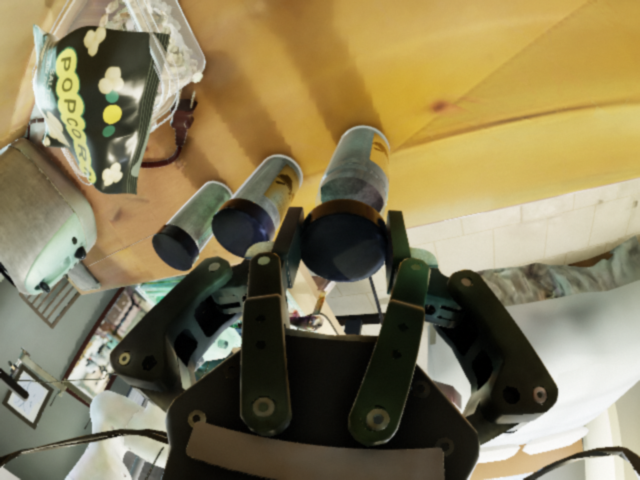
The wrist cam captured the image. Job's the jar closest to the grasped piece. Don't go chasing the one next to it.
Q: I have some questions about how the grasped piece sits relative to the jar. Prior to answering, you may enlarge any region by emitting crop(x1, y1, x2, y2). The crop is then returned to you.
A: crop(290, 150, 430, 290)
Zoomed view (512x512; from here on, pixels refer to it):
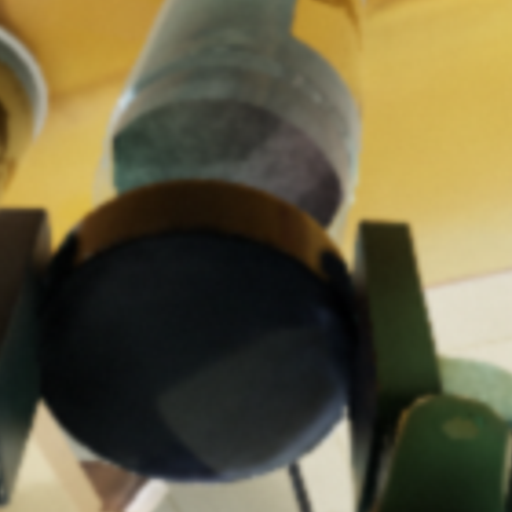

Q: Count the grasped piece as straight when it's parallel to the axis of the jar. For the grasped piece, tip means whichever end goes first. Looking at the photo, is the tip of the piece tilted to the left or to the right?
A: To the left.

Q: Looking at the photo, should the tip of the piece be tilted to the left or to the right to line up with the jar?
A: To the right.

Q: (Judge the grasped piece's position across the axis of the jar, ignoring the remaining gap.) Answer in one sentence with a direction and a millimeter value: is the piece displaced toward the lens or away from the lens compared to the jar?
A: It is displaced 5 mm away from the lens.

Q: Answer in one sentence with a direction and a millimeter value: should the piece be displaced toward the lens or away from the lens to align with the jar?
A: It should be displaced 5 mm toward the lens.

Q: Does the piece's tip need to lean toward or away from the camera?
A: It needs to lean toward the camera.

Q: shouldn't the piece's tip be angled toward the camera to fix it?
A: yes
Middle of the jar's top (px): [225, 183]
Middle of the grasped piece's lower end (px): [198, 313]
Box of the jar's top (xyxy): [111, 79, 340, 276]
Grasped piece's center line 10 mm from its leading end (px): [196, 359]
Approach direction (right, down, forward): [0.22, -0.64, 0.74]
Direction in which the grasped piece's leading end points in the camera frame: [0.10, -0.63, 0.77]
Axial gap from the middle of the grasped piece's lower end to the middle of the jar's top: 26 mm
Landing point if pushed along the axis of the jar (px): [224, 211]
